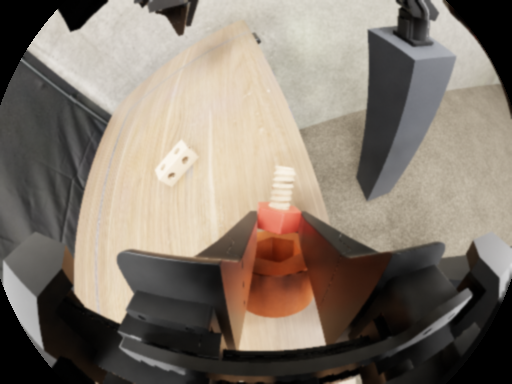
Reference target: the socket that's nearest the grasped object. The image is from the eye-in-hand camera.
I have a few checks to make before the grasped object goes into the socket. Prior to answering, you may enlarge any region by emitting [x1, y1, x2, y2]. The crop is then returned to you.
[220, 170, 350, 300]
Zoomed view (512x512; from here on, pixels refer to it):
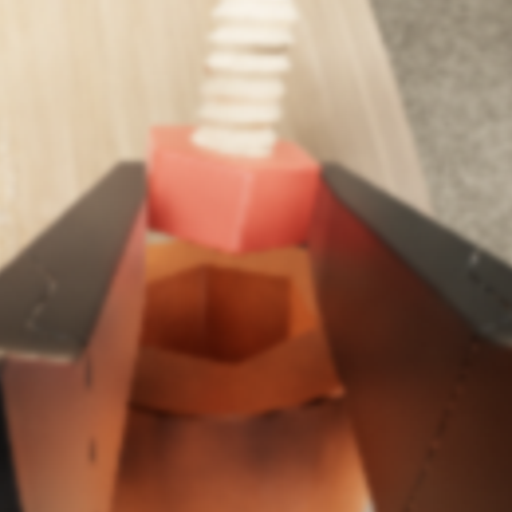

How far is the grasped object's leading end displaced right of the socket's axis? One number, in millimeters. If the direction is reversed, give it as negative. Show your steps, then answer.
Leading end at (219, 222), socket at (217, 308)
Gap along the axis ≈ 14.8 mm
Pushed straight in, it lands at (218, 307)
Its miss has a component of 1.3 px right
Scale that way ≈ 6.34 px/mm
Offset = 1.3 / 6.34 = 0.2 mm
=> 0.2

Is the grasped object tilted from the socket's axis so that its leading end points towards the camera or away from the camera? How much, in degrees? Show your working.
If it were straight, the grasped object would be seen about 68° from end-on
It's seen about 72° from end-on
Its back end leans 72 - 68 = 4° away from the camera, so its leading end points towards the camera
=> Towards, 4 deg
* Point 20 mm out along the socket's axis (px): (217, 190)
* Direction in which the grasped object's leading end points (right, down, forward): [-0.14, 0.98, 0.16]
